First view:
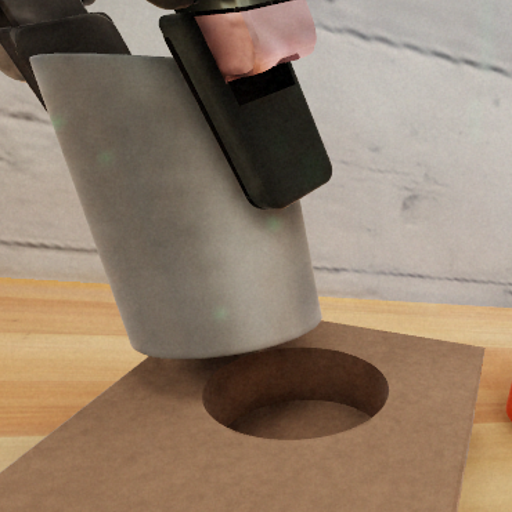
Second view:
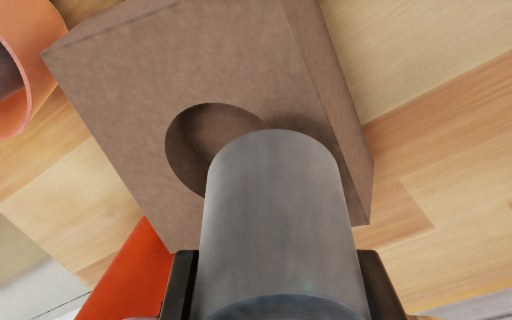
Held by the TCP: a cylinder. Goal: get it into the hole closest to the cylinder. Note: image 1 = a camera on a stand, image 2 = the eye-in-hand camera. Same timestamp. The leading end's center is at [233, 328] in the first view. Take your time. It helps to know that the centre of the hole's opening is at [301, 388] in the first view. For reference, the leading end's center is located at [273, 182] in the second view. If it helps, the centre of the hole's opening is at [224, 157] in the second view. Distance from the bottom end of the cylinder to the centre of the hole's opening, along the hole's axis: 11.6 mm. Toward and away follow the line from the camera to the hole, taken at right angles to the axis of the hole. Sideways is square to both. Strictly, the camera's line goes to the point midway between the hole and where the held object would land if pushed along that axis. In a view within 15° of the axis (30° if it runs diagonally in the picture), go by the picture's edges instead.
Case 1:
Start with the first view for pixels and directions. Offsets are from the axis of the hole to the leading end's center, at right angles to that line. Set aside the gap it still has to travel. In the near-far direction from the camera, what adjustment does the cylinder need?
Move it nearer the camera.
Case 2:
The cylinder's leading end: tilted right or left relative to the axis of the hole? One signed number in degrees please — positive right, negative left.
+8
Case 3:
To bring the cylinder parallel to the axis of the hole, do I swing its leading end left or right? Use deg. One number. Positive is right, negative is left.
-8
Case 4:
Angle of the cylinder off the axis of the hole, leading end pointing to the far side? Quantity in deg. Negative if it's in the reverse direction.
-11
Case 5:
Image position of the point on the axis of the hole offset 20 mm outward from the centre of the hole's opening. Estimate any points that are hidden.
[300, 323]
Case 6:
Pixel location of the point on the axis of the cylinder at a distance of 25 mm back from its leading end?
[208, 233]
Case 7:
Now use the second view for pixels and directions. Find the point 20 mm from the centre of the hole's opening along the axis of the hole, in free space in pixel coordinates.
[207, 193]
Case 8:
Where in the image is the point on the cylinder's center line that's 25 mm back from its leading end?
[276, 238]
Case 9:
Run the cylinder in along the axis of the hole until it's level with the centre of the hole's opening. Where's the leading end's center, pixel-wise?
[279, 161]
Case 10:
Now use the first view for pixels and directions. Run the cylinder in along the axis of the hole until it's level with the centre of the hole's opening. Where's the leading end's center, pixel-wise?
[237, 365]
